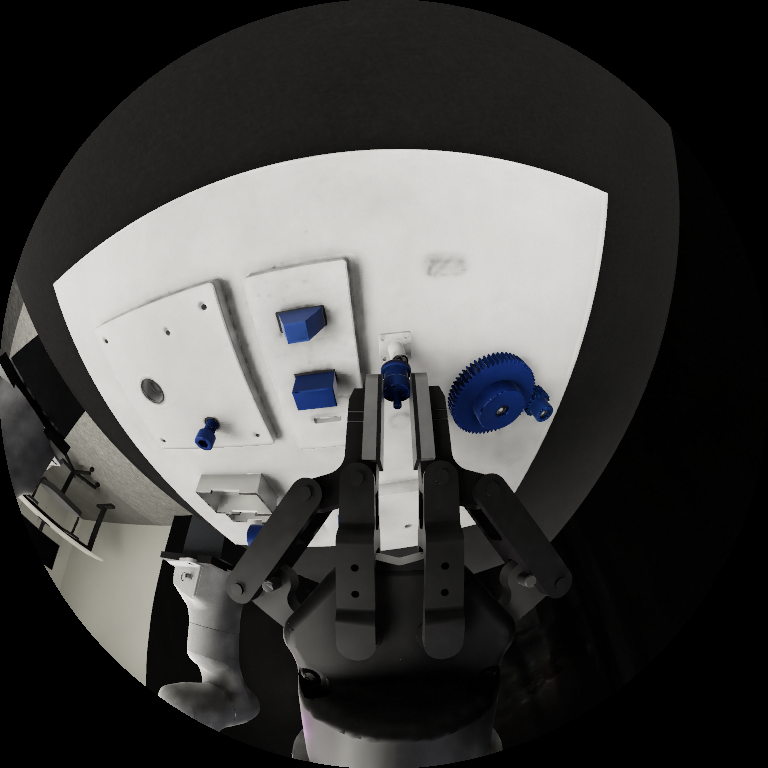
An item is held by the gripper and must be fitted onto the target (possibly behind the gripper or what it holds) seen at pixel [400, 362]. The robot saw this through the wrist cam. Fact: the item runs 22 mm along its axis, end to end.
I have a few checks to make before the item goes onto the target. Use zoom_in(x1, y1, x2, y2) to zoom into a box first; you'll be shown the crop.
zoom_in(330, 330, 430, 430)
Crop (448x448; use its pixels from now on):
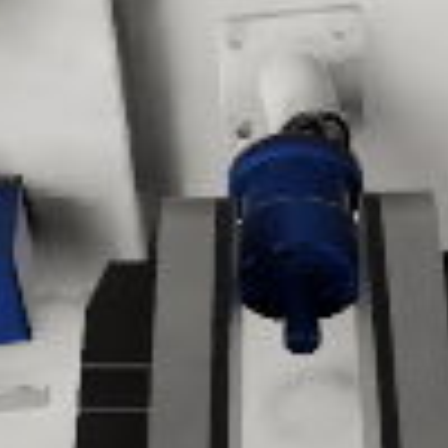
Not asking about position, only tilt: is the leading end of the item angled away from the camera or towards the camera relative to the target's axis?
Towards
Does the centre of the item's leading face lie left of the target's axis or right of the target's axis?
Left
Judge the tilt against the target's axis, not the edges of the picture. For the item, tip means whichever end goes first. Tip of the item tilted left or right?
Right
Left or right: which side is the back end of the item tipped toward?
Left
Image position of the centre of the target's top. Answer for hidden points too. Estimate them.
x=314, y=145
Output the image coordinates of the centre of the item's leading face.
x=294, y=175
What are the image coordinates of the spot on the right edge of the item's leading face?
x=361, y=164
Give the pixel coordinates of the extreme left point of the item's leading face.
x=229, y=186
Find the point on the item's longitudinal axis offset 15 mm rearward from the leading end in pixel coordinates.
x=300, y=288
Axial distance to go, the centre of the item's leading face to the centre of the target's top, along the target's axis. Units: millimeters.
4 mm
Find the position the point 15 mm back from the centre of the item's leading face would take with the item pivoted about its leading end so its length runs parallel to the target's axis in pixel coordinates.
x=318, y=258
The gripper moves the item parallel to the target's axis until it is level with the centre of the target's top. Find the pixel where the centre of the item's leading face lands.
x=288, y=153
